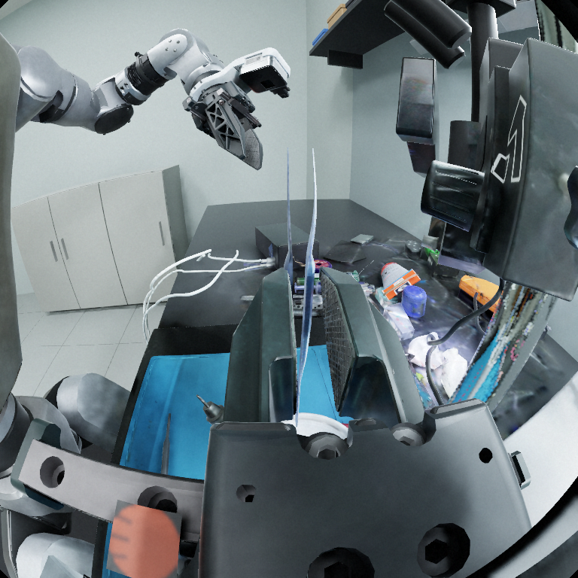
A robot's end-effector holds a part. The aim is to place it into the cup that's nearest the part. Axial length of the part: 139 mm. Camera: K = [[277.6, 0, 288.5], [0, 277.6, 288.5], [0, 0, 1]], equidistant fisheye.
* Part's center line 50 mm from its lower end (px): (298, 360)
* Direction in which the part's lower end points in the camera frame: [0.00, 0.88, 0.48]
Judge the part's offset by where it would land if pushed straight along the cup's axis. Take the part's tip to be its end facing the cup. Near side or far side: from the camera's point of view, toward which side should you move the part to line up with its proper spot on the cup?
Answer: Near side
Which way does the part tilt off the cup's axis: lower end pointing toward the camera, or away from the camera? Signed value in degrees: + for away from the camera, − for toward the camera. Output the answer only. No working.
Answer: -1
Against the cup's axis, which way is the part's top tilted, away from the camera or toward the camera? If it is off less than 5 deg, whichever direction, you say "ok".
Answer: ok
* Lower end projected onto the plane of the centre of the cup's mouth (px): (296, 423)
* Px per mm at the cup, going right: 1.9
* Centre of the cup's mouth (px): (302, 464)
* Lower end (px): (296, 421)
